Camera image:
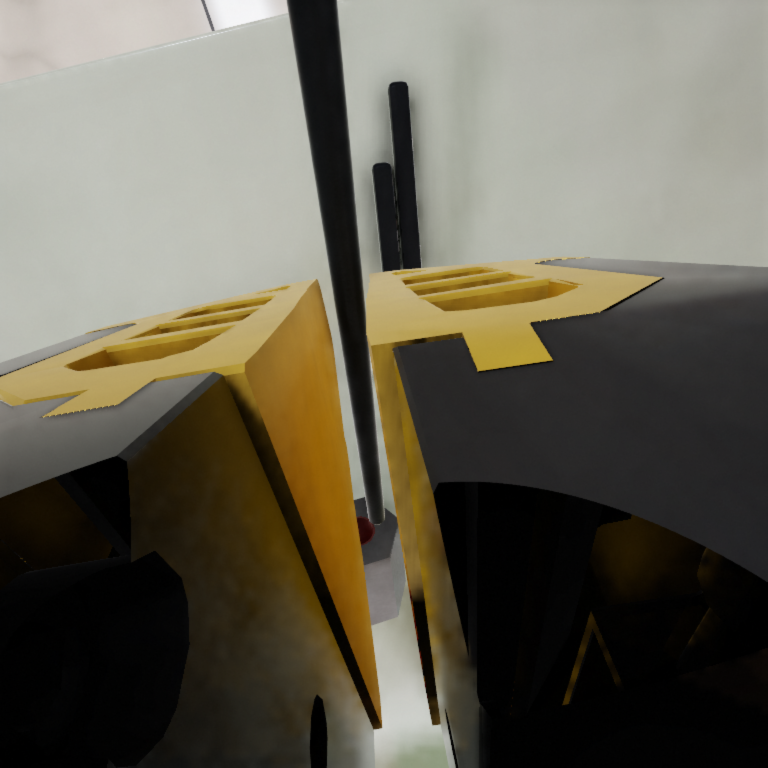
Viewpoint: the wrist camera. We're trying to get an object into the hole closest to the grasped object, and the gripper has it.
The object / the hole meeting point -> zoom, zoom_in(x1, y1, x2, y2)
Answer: zoom_in(310, 440, 490, 620)
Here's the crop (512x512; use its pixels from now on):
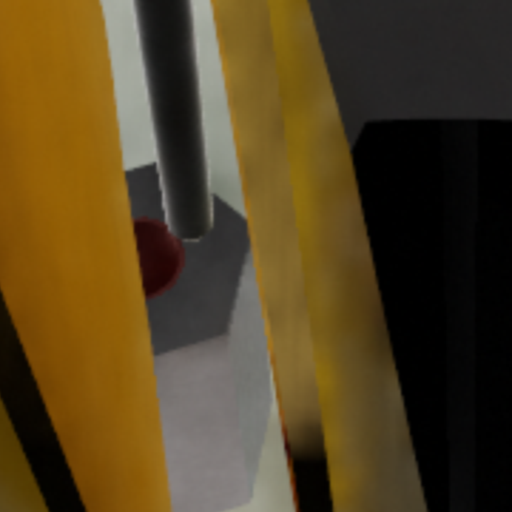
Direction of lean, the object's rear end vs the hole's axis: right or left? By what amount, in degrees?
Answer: 1 degree right
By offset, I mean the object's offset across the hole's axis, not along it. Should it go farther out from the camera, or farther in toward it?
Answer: Farther out from the camera, 8 mm.
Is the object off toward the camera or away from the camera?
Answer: toward the camera
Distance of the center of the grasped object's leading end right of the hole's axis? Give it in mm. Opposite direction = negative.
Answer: 6
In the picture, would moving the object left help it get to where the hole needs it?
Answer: Yes
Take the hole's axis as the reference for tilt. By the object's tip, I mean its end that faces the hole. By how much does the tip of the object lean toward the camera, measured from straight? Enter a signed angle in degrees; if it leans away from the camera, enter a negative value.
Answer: 5°
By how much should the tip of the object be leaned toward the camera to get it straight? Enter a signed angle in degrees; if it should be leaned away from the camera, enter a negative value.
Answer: -5°
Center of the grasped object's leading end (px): (191, 228)
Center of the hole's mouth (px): (138, 258)
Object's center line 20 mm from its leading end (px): (173, 86)
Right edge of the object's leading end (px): (214, 224)
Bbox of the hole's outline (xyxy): [96, 221, 179, 297]
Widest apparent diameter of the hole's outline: 84 px
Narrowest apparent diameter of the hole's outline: 74 px
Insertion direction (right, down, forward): [0.08, 0.73, 0.68]
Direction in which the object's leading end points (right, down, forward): [0.07, 0.79, 0.61]
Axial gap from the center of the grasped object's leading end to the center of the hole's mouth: 17 mm
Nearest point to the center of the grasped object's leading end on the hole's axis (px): (119, 170)
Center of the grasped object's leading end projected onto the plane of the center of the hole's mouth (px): (204, 315)
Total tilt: 5 degrees
